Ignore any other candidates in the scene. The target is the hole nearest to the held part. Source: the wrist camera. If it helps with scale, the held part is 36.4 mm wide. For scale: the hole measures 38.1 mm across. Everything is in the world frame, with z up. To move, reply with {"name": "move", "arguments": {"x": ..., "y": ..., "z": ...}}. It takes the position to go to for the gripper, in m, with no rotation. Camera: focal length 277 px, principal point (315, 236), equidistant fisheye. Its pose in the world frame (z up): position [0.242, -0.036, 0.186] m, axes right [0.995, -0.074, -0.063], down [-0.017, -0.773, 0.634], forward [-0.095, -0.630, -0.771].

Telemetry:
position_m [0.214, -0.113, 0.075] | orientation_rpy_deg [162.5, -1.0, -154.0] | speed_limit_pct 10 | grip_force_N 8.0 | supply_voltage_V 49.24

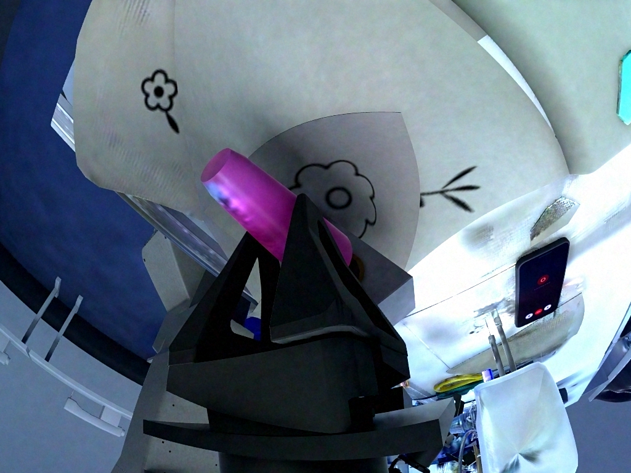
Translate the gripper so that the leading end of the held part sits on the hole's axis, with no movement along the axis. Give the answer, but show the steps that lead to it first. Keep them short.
Now at [0.214, -0.113, 0.075]
Move by [-0.001, 0.000, -0.003]
x: 0.214 - 0.001 = 0.213
y: -0.113 + 0.000 = -0.113
z: 0.075 - 0.003 = 0.072
=> {"name": "move", "arguments": {"x": 0.213, "y": -0.113, "z": 0.072}}
